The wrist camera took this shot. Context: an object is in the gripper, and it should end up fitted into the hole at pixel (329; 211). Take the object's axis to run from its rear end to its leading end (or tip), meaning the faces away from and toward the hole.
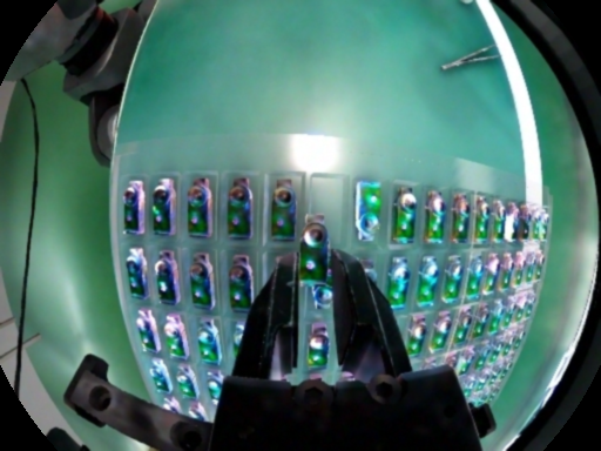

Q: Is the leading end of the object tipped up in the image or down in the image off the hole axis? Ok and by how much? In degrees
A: Down, 4.4 deg
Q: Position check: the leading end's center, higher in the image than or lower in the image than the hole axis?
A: Lower
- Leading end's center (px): (313, 248)
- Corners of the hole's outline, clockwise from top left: (310, 172), (349, 174), (346, 249), (307, 248)
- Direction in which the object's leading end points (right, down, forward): [0.00, -0.01, 1.00]
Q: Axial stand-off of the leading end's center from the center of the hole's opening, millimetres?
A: Can't tell exactly from nearly end-on: roughly 8 to 21 mm. A look from the side would help.
